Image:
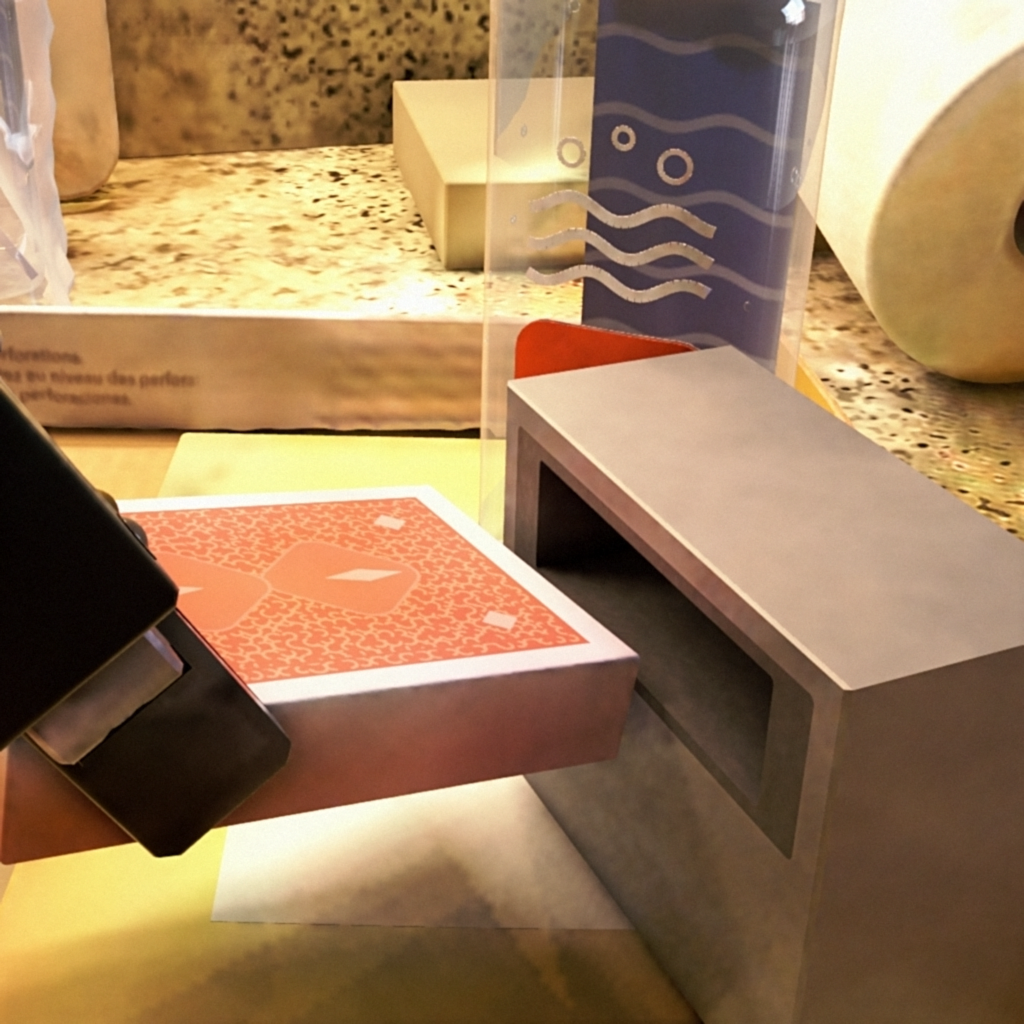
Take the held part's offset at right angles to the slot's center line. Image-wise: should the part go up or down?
Down
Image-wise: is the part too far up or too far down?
Too far up
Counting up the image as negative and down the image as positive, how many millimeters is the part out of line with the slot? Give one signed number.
-5.0 mm
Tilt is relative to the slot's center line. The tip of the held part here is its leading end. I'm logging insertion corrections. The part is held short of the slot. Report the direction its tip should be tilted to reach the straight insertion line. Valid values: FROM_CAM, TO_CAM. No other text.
TO_CAM
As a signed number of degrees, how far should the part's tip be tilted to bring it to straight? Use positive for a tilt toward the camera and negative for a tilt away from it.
+11°
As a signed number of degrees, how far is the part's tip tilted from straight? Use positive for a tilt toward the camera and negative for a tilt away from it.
-11°
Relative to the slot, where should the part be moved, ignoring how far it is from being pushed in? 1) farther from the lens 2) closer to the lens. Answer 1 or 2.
2
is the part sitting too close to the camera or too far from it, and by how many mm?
too far from the camera, 31.5 mm
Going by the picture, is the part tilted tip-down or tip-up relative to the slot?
tip-down
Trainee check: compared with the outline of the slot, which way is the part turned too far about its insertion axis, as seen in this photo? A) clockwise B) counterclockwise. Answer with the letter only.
B
